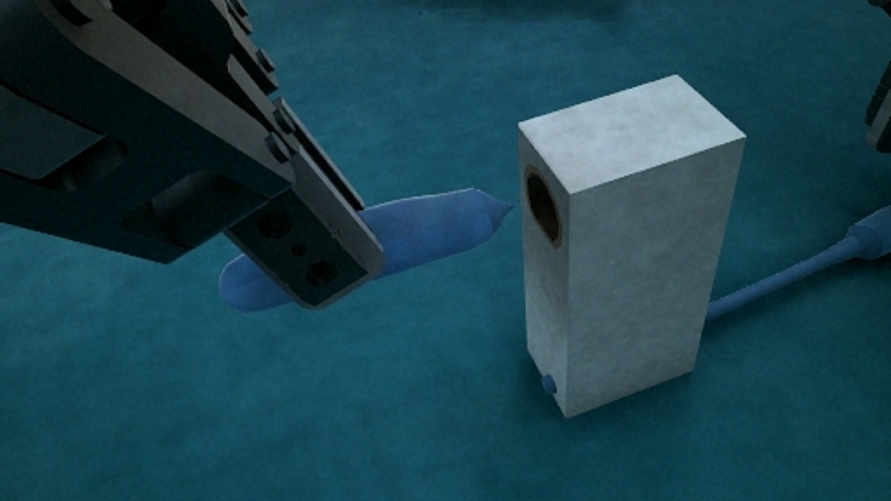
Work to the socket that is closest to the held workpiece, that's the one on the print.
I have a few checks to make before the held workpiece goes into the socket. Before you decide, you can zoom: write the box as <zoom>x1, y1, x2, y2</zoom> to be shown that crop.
<zoom>280, 80, 570, 370</zoom>
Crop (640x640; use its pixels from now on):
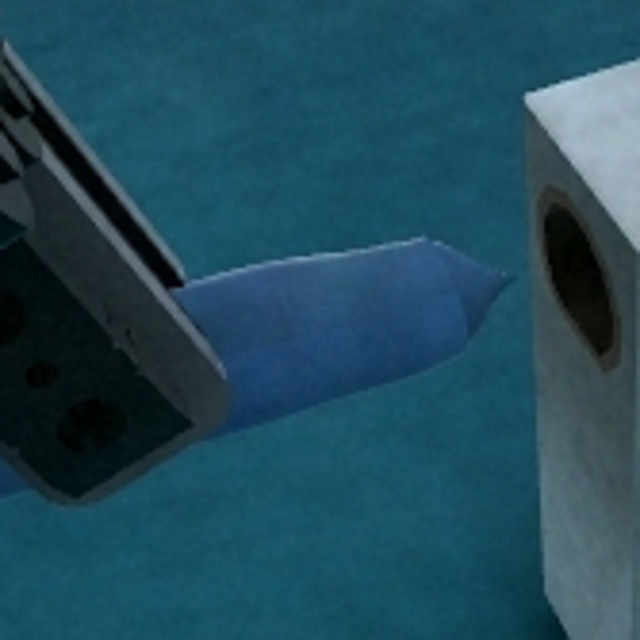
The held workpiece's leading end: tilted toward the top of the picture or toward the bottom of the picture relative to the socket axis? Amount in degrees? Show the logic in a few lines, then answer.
Leading end at (519, 276)
30 mm back along its center line: (249, 349)
If it were straight, that would be at (255, 362)
The difference has a component of 14.7 px toward the top of the picture
At about 9.5 px/mm, that's 14.7 / 9.5 = 1.5 mm
Its back end leans asin(1.5 / 30) = 3° that way, so its leading end points toward the bottom of the picture
=> Down, 3 deg
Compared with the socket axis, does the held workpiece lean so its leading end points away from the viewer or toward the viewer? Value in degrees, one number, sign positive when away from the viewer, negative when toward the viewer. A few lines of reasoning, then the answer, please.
If it were straight, the held workpiece would be seen about 74° from end-on
It's seen about 79° from end-on
Its back end leans 79 - 74 = 5° away from the viewer, so its leading end points toward the viewer
=> -5
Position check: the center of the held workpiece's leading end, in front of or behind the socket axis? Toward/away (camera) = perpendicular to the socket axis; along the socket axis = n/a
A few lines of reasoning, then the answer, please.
Leading end at (519, 276), socket at (577, 280)
Gap along the axis ≈ 7.2 mm
Pushed straight in, it lands at (580, 256)
Its miss has a component of 10.4 px toward the viewer
Scale that way ≈ 2.82 px/mm
Offset = 10.4 / 2.82 = 3.7 mm
=> In front
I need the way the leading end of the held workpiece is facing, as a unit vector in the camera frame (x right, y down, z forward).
[0.96, -0.26, 0.08]
